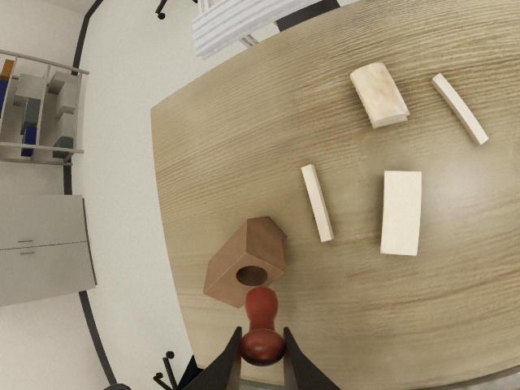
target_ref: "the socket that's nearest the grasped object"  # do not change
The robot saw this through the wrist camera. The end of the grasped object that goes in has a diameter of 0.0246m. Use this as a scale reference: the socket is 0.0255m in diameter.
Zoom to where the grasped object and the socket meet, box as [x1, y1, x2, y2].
[170, 200, 360, 390]
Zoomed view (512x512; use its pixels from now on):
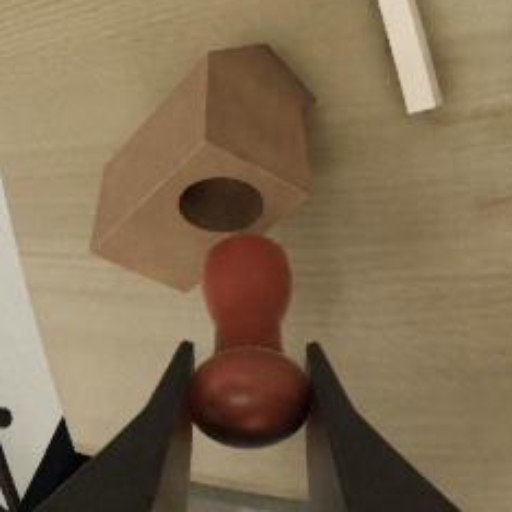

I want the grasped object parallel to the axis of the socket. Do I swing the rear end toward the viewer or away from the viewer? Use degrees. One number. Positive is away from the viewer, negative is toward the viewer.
+14

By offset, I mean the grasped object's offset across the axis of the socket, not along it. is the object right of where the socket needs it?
yes

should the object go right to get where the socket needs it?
no

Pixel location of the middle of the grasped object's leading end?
(247, 267)

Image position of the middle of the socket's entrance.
(221, 206)

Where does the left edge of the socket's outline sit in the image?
(178, 205)

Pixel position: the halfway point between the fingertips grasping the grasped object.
(254, 362)

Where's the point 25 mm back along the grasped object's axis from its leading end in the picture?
(248, 330)

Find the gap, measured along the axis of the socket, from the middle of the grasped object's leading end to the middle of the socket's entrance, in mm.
22.2

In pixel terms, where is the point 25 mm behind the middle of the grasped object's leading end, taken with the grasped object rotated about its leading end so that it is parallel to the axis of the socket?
(248, 345)

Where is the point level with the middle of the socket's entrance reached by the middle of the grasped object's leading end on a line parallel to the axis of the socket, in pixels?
(245, 207)

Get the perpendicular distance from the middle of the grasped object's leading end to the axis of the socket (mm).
7.2
